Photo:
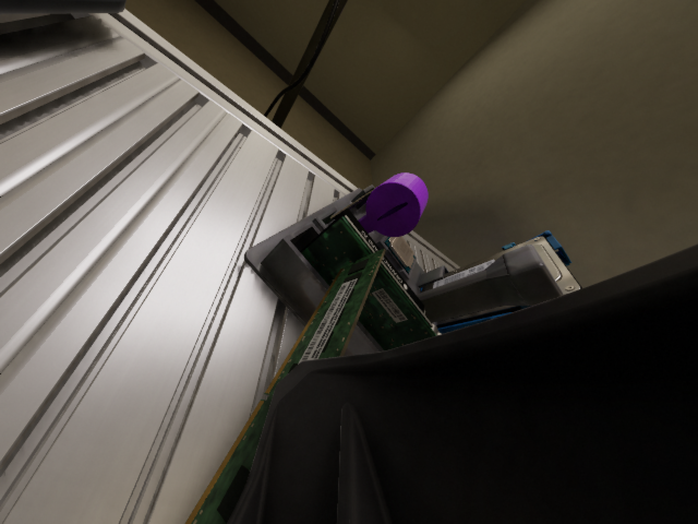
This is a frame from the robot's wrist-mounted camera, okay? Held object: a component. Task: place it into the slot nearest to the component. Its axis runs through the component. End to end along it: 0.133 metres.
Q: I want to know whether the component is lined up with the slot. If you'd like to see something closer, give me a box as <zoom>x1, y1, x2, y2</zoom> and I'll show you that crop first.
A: <zoom>290, 180, 520, 410</zoom>
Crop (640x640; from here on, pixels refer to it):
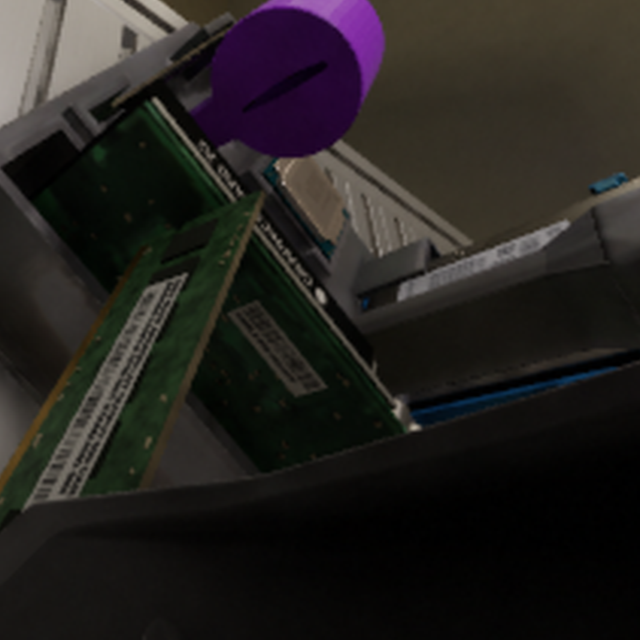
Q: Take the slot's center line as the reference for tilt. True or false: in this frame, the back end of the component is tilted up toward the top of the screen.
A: False
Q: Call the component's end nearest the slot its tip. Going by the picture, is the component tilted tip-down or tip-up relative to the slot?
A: tip-up
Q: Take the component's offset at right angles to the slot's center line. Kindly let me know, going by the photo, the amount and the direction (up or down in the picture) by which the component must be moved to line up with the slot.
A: Down, 2.8 mm
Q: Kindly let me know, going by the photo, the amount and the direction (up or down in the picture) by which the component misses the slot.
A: Up, 2.8 mm
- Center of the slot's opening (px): [282, 87]
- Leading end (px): [199, 220]
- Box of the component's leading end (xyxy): [143, 189, 266, 246]
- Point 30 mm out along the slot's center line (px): [253, 120]
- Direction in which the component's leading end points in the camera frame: [0.36, -0.60, 0.71]
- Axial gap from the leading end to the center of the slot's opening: 89.5 mm
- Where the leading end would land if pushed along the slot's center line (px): [306, 82]
